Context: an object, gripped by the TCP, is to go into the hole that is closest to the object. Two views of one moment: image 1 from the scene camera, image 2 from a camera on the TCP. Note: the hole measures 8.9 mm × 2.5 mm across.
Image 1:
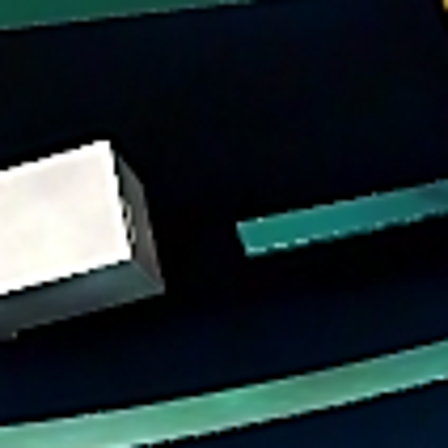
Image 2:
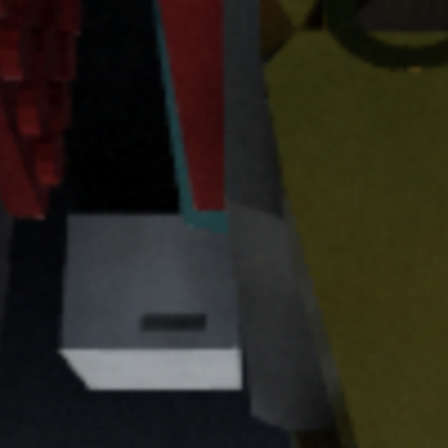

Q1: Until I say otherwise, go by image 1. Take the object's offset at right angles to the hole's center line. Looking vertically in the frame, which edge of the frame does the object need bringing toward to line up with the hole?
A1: The top edge
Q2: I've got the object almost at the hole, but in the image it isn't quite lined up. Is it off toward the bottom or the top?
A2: bottom
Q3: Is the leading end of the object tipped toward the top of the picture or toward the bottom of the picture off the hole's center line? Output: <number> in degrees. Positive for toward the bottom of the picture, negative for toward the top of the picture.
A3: -6
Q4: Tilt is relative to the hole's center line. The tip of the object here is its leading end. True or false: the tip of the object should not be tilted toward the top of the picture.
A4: True
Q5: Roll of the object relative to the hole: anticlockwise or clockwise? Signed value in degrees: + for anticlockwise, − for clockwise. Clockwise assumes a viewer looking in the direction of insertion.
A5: -19
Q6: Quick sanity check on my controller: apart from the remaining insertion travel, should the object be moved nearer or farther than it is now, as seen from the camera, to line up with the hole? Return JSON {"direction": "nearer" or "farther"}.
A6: {"direction": "nearer"}
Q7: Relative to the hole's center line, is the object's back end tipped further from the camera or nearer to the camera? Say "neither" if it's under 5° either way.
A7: Further
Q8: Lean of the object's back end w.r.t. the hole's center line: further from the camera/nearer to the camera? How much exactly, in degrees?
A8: Further, 20°
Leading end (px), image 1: (241, 239)
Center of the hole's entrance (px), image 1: (129, 221)
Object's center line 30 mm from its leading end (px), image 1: (384, 210)
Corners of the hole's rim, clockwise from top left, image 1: (123, 197), (127, 202), (135, 245), (131, 240)
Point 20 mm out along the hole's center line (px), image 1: (230, 191)
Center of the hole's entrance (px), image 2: (173, 322)
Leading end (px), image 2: (214, 227)
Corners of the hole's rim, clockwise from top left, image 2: (140, 314), (205, 314), (205, 330), (140, 330)
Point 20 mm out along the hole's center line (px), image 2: (162, 287)
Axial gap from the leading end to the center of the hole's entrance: 19 mm
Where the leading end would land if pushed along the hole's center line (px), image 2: (219, 266)
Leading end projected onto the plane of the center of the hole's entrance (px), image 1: (149, 266)
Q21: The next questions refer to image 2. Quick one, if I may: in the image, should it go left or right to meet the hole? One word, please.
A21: left
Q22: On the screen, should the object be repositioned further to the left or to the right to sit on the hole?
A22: It should be repositioned further to the left.
